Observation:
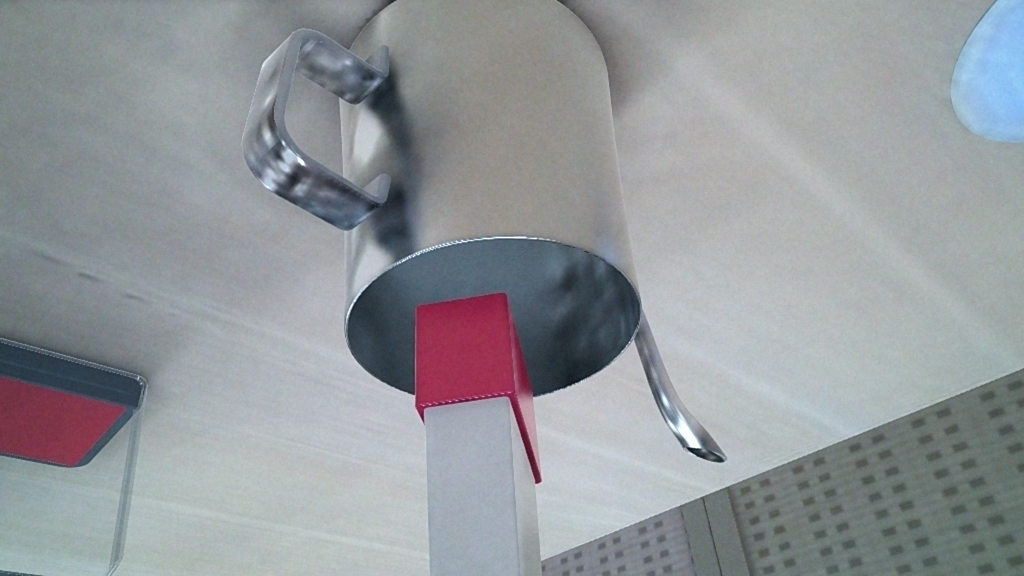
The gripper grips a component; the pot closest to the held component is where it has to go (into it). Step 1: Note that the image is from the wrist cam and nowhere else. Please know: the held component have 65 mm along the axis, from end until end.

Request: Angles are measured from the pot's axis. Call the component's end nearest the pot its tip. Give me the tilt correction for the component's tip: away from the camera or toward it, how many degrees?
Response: Toward the camera, 2°
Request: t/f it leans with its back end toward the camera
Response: true
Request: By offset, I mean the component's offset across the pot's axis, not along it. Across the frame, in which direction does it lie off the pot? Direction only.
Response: left
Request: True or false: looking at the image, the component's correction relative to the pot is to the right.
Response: True
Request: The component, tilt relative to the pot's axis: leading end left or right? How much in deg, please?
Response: 0°
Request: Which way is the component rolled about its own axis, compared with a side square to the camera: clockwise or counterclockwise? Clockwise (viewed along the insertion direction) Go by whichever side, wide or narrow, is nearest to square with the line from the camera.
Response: Counterclockwise
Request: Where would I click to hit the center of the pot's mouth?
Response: [495, 332]
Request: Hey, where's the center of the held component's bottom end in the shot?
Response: [479, 353]
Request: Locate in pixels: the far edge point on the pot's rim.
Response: [499, 401]
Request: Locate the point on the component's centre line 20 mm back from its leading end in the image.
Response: [483, 438]
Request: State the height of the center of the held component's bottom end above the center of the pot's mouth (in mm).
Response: 5.4
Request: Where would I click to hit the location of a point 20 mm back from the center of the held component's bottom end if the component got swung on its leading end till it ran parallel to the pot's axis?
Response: [484, 440]
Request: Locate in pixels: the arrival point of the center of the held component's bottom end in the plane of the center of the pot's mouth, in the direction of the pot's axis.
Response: [477, 331]
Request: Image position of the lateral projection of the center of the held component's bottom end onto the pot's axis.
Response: [496, 353]
